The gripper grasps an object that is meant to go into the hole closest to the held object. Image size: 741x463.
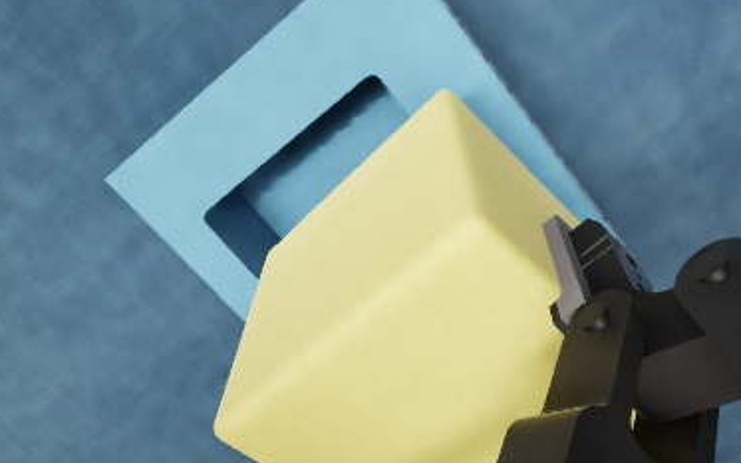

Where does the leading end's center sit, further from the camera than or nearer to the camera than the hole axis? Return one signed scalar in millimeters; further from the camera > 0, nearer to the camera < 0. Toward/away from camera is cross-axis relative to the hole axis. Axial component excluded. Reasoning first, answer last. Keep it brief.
Leading end at x=439, y=252, hole at x=359, y=235
Gap along the axis ≈ 18.4 mm
Pushed straight in, it lands at x=440, y=230
Its miss has a component of 21.7 px nearer to the camera
Scale that way ≈ 2.99 px/mm
Offset = 21.7 / 2.99 = 7.3 mm
So: -7.3
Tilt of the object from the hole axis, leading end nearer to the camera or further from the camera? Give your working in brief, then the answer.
Leading end at x=439, y=252
50 mm back along its center line: x=451, y=372
If it were straight, that would be at x=435, y=338
The difference has a component of 31.7 px further from the camera
At about 4.0 px/mm, that's 31.7 / 4.0 = 7.9 mm
Its rear end leans asin(7.9 / 50) = 9° that way, so its leading end points nearer to the camera
So: nearer
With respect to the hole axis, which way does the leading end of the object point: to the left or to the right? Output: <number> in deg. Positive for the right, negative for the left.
-6
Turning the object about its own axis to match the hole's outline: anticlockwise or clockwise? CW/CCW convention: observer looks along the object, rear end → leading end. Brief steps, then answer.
Across its leading end, its midline runs from x=356, y=322 to x=534, y=173
Matched to the hole, that would run from x=348, y=315 to x=541, y=182
So it's rolled about 5° anticlockwise
So: clockwise
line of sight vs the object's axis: 32°
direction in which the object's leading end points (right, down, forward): [-0.05, -0.52, 0.85]
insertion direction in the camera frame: [0.03, -0.36, 0.93]
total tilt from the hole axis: 11°
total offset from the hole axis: 25.8 mm
